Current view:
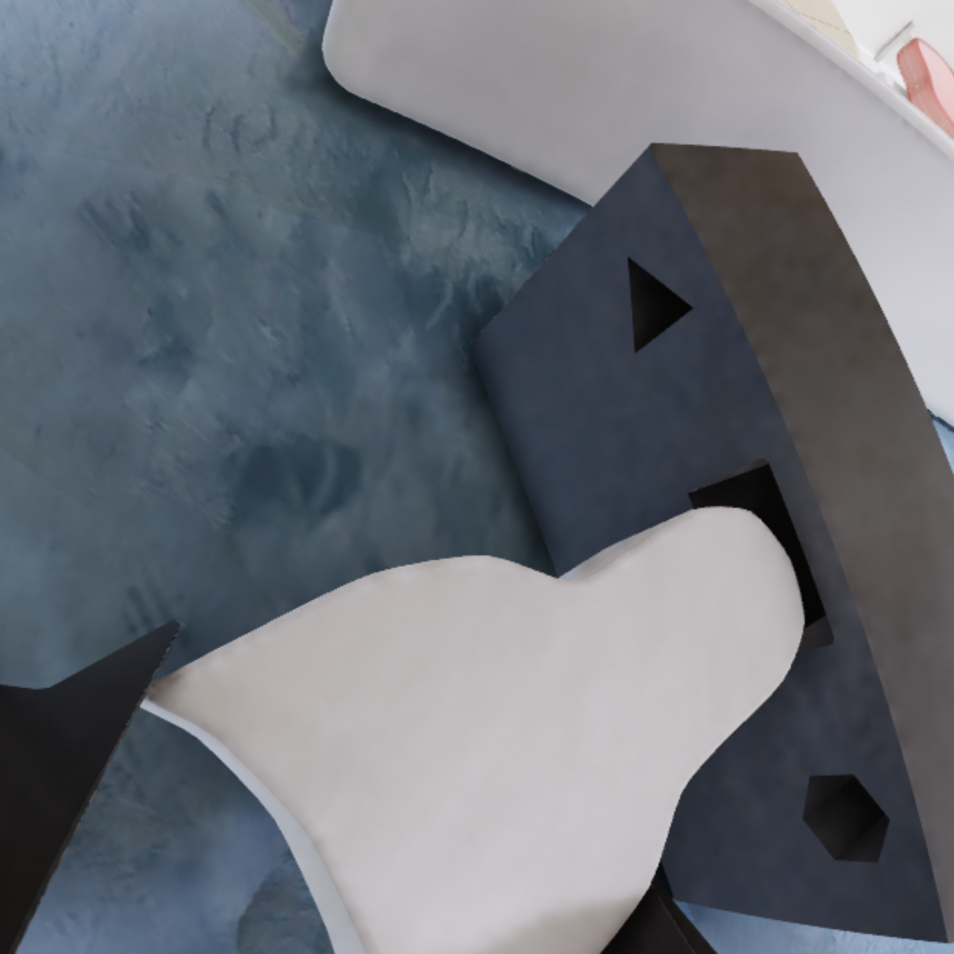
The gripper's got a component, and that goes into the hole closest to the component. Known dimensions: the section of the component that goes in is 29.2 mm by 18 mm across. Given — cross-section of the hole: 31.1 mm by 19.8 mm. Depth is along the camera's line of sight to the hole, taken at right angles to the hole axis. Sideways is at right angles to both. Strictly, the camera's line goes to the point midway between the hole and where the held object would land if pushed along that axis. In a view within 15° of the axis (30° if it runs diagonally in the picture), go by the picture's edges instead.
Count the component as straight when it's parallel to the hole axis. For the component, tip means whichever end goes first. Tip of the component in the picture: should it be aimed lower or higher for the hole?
lower
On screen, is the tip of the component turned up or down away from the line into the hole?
up
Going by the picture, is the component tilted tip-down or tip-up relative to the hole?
tip-up
